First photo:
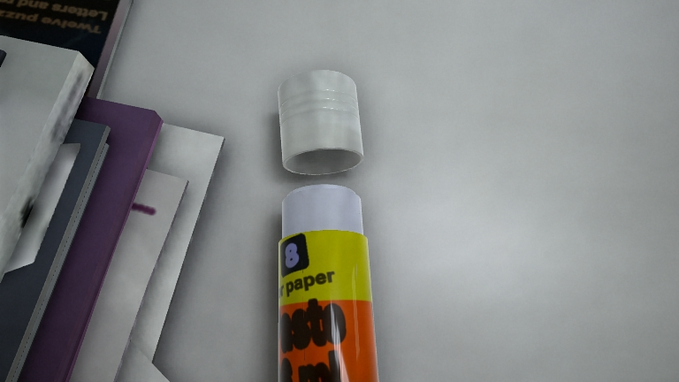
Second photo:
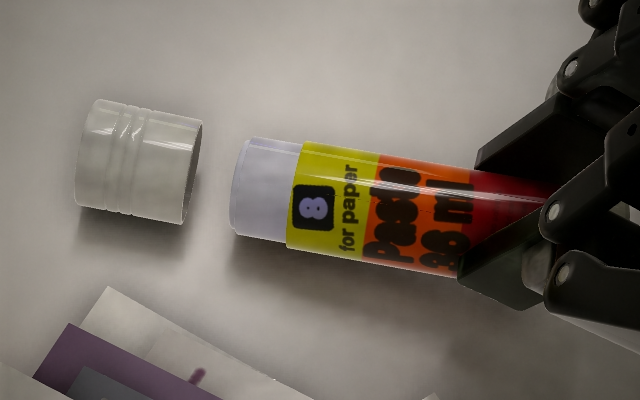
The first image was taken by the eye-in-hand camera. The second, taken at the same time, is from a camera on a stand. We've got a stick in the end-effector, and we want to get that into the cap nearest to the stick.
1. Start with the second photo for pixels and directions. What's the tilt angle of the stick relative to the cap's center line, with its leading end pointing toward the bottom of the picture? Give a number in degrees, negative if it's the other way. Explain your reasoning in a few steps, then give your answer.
Leading end at (238, 184)
50 mm back along its center line: (422, 216)
If it were straight, that would be at (419, 220)
The difference has a component of 4.3 px toward the top of the picture
At about 3.72 px/mm, that's 4.3 / 3.72 = 1.2 mm
Its rear end leans asin(1.2 / 50) = 1° that way, so its leading end points toward the bottom of the picture
Answer: 1

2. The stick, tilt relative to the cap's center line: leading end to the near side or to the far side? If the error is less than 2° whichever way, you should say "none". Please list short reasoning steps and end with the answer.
Leading end at (238, 184)
50 mm back along its center line: (422, 216)
If it were straight, that would be at (419, 220)
The difference has a component of 3.1 px to the near side
At about 0.5 px/mm, that's 3.1 / 0.5 = 6.2 mm
Its rear end leans asin(6.2 / 50) = 7° that way, so its leading end points to the far side
Answer: far side

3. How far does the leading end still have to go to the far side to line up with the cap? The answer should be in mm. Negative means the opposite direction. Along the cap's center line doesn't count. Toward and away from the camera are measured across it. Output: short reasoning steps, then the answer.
The second photo: leading end at (238, 184), cap at (192, 172)
The first photo: leading end at (321, 197), cap at (323, 162)
Let g be the gap along the axis, d the offset away from the second photo's camera, and s the offset downward in the second photo
s ≈ 0.5 mm
In the second photo it looks 12.8 mm out along the axis: 1.0 g + 0.08 d = 12.8
In the first photo it looks -1.8 mm across the axis (right is positive): 0.49 d - 0.87 s = -1.8
Solving: g = 13.0 mm, d = -2.8 mm
Answer: 2.8
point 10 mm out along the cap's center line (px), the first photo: (325, 189)
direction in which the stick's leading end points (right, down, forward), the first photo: [-0.05, -0.93, 0.37]
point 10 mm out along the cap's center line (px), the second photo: (228, 179)
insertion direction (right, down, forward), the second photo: [-0.98, -0.20, -0.04]
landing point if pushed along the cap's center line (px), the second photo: (191, 174)
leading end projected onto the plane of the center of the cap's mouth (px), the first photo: (318, 161)
